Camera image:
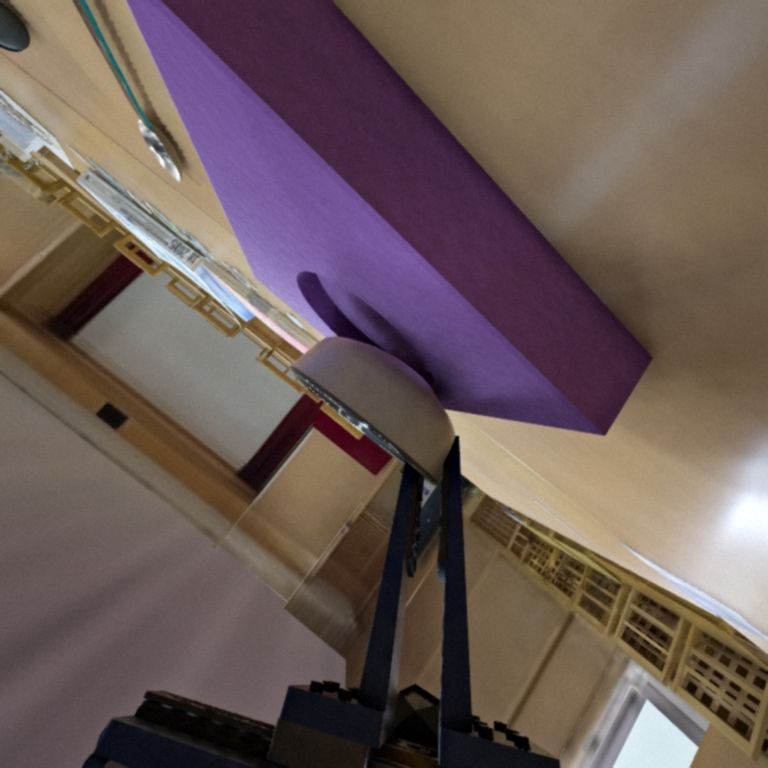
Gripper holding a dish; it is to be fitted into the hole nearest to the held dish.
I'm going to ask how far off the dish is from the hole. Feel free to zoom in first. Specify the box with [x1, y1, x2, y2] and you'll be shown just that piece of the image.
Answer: [180, 200, 590, 610]
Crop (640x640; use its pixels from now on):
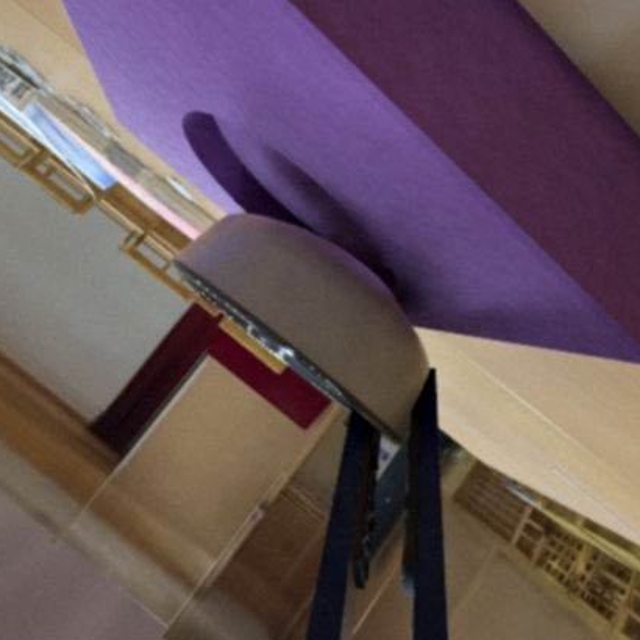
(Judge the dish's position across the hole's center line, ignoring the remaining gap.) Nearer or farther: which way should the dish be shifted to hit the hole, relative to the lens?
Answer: Nearer
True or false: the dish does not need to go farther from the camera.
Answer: True
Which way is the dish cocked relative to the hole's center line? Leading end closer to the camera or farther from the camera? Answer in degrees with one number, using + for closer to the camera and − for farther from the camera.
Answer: -1
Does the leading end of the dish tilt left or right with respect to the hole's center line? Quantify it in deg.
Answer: 0 degrees
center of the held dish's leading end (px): x=343, y=272
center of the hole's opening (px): x=287, y=215
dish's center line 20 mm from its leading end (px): x=306, y=319
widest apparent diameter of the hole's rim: 275 px
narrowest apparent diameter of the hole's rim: 69 px
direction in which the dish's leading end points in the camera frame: [0.61, -0.77, 0.19]
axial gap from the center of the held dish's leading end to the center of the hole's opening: 1.6 mm
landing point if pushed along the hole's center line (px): x=346, y=268
